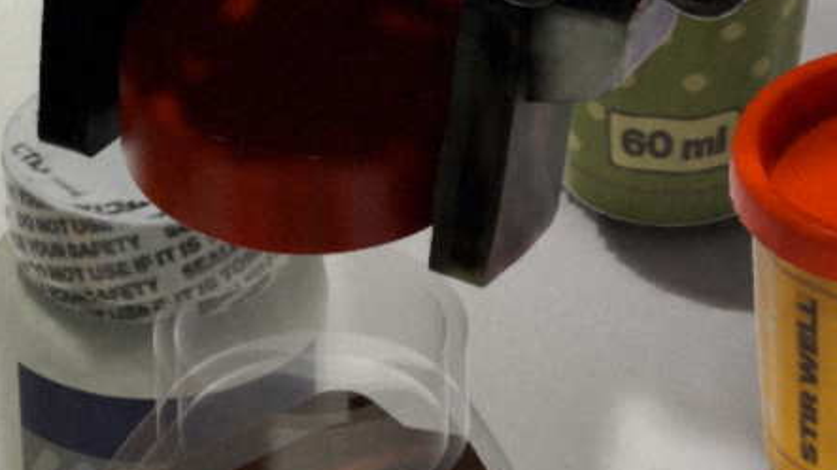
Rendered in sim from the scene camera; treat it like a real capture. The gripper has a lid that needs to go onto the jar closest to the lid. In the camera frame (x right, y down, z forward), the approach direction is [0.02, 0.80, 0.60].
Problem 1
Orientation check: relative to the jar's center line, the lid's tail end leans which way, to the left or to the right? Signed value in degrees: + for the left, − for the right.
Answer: -1

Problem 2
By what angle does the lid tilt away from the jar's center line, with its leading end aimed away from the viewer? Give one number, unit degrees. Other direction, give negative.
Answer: 3

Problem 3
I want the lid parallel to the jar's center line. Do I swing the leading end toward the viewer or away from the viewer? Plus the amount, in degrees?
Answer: 3 degrees toward
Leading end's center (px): (308, 137)
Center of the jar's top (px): (310, 328)
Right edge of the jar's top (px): (469, 323)
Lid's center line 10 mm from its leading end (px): (308, 70)
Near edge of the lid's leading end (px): (311, 257)
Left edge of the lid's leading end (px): (120, 139)
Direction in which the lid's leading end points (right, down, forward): [0.00, 0.77, 0.64]

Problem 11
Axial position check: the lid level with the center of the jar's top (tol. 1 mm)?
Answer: No
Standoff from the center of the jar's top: 28.6 mm
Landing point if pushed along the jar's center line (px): (313, 329)
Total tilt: 3 degrees
